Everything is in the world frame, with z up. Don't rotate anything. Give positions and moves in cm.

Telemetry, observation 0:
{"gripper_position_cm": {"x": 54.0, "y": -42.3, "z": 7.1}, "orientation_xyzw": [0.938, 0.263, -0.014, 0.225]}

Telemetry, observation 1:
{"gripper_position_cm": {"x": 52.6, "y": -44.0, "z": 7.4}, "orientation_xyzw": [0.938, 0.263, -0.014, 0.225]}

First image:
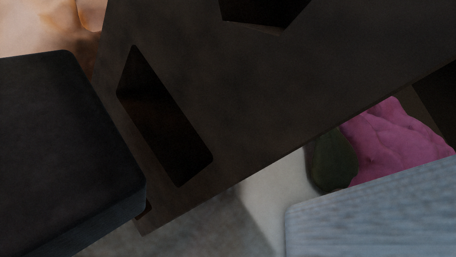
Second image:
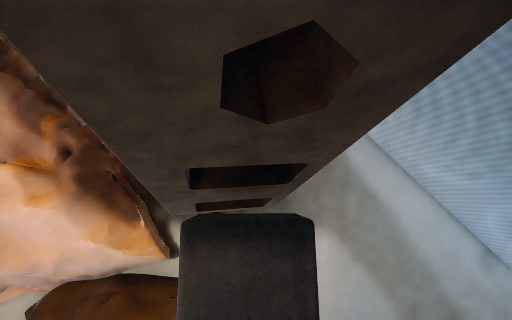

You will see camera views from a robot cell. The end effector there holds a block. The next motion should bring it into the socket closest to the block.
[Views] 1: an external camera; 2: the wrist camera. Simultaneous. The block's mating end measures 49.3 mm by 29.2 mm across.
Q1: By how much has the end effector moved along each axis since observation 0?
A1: {"x": -1.4, "y": -1.7, "z": 0.3}
